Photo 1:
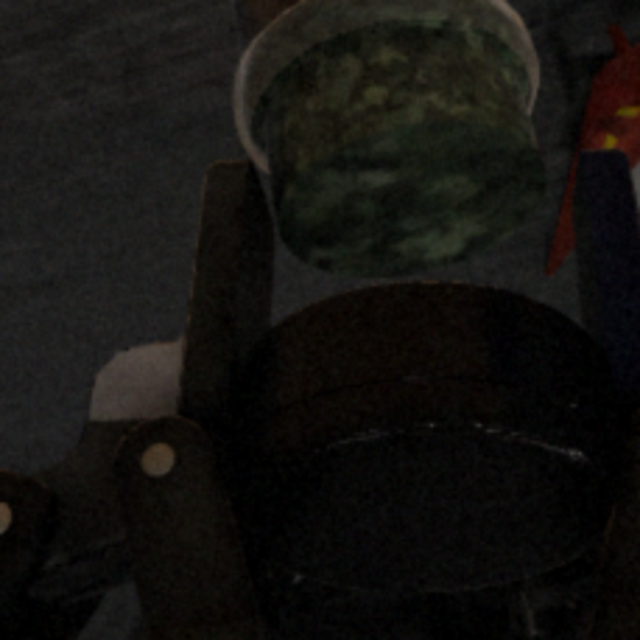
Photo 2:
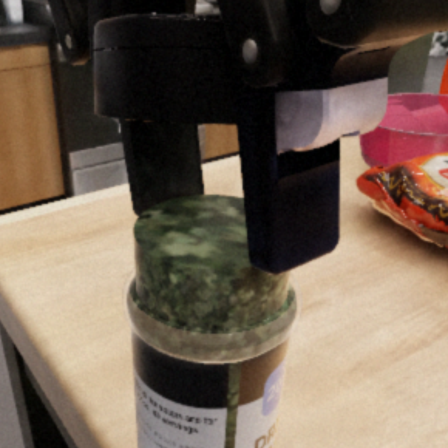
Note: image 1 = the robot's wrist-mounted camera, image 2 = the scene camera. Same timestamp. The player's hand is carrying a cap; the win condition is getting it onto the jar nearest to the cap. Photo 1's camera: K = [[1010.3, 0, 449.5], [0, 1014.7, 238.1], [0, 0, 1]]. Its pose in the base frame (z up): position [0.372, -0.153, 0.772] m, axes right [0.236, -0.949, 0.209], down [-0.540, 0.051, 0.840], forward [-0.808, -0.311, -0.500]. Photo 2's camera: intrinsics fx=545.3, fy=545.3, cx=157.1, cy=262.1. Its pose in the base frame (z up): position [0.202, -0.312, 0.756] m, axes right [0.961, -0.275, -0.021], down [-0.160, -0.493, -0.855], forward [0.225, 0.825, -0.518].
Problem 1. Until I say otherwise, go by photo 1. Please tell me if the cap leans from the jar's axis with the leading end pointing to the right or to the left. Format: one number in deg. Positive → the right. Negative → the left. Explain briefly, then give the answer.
Leading end at (424, 388)
10 mm back along its center line: (425, 454)
If it were straight, that would be at (438, 457)
The difference has a component of 11.9 px to the left
At about 7.54 px/mm, that's 11.9 / 7.54 = 1.6 mm
Its back end leans asin(1.6 / 10) = 9° that way, so its leading end points to the right
So: +9

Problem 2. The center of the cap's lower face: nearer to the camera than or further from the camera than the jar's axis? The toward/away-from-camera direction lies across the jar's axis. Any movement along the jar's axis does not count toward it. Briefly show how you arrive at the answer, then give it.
Photo 1: leading end at (424, 388), jar at (414, 207)
Photo 2: leading end at (200, 116), jar at (213, 227)
Let g be the gap along the axis, d the offset away from photo 1's camera, and s the offset to the right in photo 1
s ≈ -4.3 mm
In photo 1 it looks 24.6 mm out along the axis: 0.85 g + 0.53 d + 0.01 s = 24.6
In photo 2 it looks 26.0 mm out along the axis: 0.89 g - 0.3 d - 0.35 s = 26.0
Solving: g = 28.0 mm, d = 1.5 mm
So: further

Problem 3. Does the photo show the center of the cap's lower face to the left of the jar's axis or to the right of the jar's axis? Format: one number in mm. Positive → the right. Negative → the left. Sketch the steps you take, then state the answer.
Leading end at (424, 388), jar at (414, 207)
Gap along the axis ≈ 28.1 mm
Pushed straight on, it lands at (387, 219)
Its miss has a component of 28.3 px to the left
Scale that way ≈ 6.59 px/mm
Offset = 28.3 / 6.59 = 4.3 mm
So: -4.3

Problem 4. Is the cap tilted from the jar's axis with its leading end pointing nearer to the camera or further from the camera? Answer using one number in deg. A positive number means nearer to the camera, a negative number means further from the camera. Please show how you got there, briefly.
If it were straight, the cap would be seen about 68° from end-on
It's seen about 59° from end-on
Its back end leans 68 - 59 = 9° nearer to the camera, so its leading end points further from the camera
So: -9
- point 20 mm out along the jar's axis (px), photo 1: (441, 324)
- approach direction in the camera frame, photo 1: [-0.21, -0.84, 0.50]
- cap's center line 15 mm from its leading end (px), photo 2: (203, 48)
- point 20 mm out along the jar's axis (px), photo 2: (215, 153)
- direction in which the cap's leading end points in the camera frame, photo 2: [-0.03, 0.95, 0.32]
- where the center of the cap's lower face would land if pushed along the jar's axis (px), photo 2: (198, 222)

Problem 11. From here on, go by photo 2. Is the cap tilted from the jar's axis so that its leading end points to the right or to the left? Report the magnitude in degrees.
left, 2 degrees

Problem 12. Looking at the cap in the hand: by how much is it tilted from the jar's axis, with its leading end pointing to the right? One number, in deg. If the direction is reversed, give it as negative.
-2
